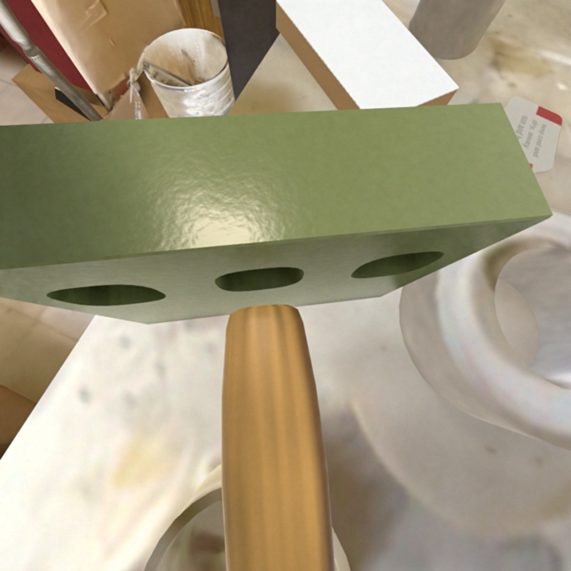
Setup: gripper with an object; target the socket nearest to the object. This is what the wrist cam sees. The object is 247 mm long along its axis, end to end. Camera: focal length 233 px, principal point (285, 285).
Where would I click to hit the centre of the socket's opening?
(260, 280)
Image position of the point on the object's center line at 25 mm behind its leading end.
(269, 390)
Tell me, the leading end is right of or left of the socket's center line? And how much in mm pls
0 mm
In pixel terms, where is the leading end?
(264, 310)
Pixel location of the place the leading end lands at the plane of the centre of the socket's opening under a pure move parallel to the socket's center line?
(261, 278)
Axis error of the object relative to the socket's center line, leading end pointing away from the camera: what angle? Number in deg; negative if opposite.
+3.3
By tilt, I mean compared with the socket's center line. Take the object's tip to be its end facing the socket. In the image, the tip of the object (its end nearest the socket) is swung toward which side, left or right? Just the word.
right
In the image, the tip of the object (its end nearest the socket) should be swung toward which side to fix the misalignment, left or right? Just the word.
left
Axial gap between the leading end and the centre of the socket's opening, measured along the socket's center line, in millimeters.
11 mm
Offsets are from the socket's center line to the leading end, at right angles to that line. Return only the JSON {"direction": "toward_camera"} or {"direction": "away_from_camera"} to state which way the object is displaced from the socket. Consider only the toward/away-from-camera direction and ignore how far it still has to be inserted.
{"direction": "toward_camera"}
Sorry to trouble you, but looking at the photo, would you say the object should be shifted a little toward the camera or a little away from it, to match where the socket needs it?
away
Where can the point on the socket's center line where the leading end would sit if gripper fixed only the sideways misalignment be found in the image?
(264, 311)
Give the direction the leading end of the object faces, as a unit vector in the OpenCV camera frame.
[-0.10, -0.95, 0.31]
